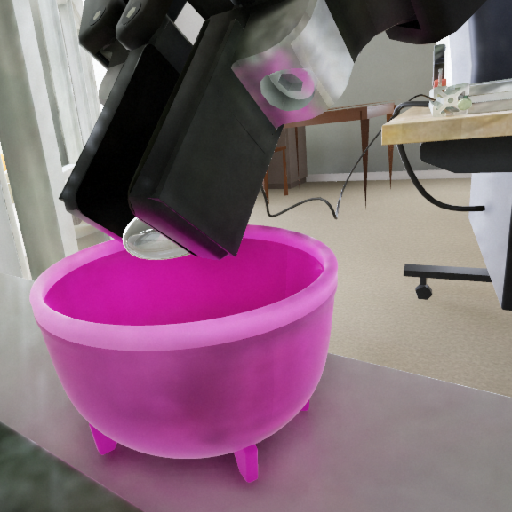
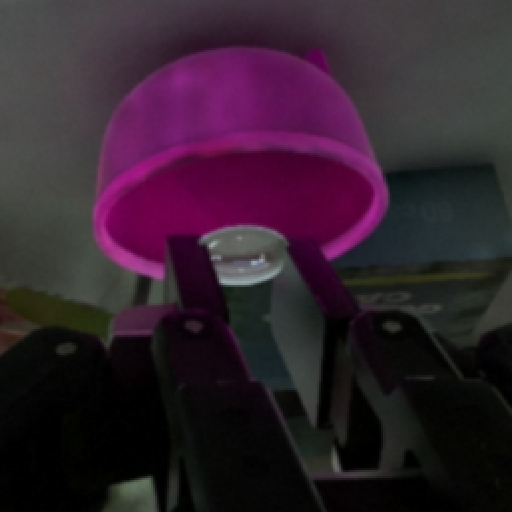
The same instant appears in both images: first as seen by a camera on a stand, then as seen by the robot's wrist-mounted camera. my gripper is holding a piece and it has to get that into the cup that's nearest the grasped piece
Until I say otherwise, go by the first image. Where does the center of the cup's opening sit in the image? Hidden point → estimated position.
(180, 261)

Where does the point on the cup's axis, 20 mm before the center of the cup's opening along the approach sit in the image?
(166, 161)

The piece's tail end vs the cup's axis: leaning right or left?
left

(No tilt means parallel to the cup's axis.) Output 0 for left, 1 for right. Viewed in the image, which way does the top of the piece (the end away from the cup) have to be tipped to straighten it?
1

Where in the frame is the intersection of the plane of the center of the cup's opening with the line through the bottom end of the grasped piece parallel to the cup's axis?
(176, 262)

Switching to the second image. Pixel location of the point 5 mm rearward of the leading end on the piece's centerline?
(241, 263)

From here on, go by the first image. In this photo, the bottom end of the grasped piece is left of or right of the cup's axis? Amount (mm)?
left, 0.7 mm

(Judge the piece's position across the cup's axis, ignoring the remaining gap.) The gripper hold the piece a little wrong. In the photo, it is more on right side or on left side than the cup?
Left side

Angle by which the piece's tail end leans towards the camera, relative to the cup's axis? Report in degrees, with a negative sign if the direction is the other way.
+2

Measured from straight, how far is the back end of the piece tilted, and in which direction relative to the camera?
2°, toward the camera

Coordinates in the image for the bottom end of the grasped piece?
(174, 246)

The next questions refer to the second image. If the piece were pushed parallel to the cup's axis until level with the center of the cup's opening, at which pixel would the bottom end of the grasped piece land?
(237, 226)

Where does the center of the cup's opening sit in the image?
(239, 224)

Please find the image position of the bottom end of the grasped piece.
(239, 240)

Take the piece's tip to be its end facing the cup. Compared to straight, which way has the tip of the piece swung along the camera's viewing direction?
Toward the camera
